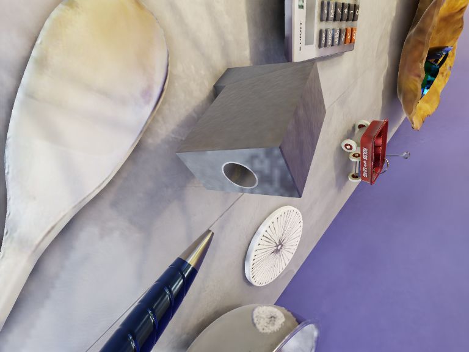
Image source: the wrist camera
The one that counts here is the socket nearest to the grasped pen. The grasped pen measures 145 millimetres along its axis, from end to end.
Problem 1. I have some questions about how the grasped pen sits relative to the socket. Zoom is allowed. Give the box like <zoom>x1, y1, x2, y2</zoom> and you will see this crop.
<zoom>70, 62, 360, 352</zoom>
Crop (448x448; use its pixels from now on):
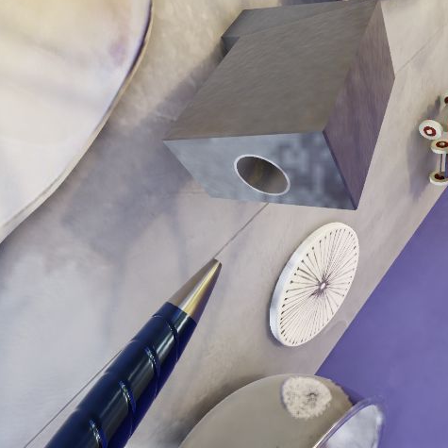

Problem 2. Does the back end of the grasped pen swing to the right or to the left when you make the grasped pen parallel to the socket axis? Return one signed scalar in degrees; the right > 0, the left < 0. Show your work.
Leading end at (217, 262)
30 mm back along its center line: (126, 390)
If it were straight, that would be at (146, 401)
The difference has a component of 22.4 px to the left
At about 5.26 px/mm, that's 22.4 / 5.26 = 4.3 mm
Its back end leans asin(4.3 / 30) = 8° that way, so its leading end points to the right
Final answer: 8

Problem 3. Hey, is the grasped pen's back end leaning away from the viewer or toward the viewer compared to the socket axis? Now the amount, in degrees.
Toward, 6 degrees

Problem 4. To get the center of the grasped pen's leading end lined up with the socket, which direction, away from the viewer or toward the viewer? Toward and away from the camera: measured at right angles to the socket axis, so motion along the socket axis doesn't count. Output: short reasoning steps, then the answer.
Leading end at (217, 262), socket at (261, 176)
Gap along the axis ≈ 28.3 mm
Pushed straight in, it lands at (262, 173)
Its miss has a component of 3.0 px toward the viewer
Scale that way ≈ 1.83 px/mm
Offset = 3.0 / 1.83 = 1.6 mm
Final answer: Away
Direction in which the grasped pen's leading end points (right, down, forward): [0.50, -0.64, 0.59]
